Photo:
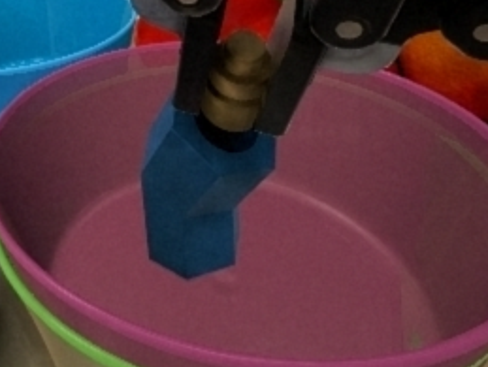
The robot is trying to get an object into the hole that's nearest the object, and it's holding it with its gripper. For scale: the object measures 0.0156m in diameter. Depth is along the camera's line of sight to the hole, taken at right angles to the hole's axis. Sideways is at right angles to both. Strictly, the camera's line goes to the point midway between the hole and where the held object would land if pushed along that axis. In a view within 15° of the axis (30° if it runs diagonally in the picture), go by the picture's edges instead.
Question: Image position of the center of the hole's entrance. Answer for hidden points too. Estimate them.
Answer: [225, 121]
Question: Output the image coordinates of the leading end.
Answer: [231, 103]
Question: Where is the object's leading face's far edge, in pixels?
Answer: [246, 81]
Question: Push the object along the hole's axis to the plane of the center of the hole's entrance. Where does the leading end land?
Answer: [223, 113]
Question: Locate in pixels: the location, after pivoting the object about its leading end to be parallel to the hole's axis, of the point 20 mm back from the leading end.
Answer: [267, 55]
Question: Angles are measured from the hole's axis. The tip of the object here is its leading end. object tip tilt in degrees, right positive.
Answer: 11
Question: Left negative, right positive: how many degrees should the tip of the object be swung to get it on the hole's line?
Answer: -11°
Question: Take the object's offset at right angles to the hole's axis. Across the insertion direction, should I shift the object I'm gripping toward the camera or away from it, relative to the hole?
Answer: I should shift it toward the camera.
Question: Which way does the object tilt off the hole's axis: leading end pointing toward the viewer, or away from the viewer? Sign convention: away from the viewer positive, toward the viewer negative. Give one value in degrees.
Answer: 11
